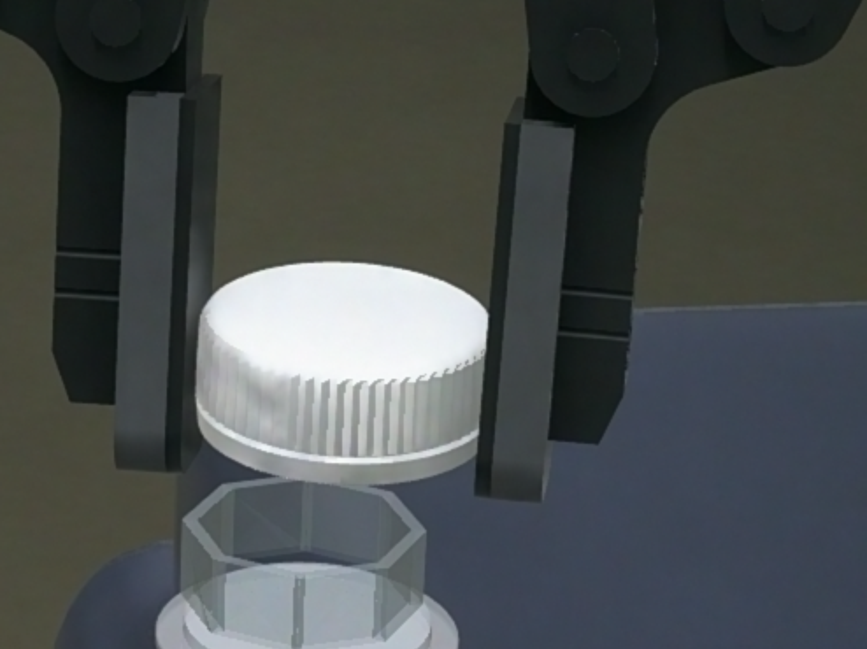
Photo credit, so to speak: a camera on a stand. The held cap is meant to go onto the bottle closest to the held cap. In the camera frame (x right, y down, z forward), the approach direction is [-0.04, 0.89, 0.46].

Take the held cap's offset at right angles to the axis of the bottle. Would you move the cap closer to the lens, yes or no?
Yes
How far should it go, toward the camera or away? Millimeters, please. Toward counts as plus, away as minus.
+2.0 mm
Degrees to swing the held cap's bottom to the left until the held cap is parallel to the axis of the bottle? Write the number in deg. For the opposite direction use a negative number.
-0.5
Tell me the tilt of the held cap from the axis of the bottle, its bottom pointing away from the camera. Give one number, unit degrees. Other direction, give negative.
-0.9
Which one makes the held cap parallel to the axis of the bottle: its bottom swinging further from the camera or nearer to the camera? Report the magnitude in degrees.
0.9 deg further
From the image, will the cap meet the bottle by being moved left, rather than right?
Yes
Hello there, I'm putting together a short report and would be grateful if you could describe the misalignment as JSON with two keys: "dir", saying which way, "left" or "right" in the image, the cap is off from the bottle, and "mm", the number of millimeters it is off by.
{"dir": "right", "mm": 3.6}
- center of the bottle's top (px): [303, 525]
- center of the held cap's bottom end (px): [342, 425]
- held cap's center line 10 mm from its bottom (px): [347, 333]
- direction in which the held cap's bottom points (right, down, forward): [-0.05, 0.89, 0.45]
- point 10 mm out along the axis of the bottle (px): [306, 435]
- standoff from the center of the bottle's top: 0.0103 m
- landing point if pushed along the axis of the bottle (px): [338, 518]
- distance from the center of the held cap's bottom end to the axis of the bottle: 0.0041 m
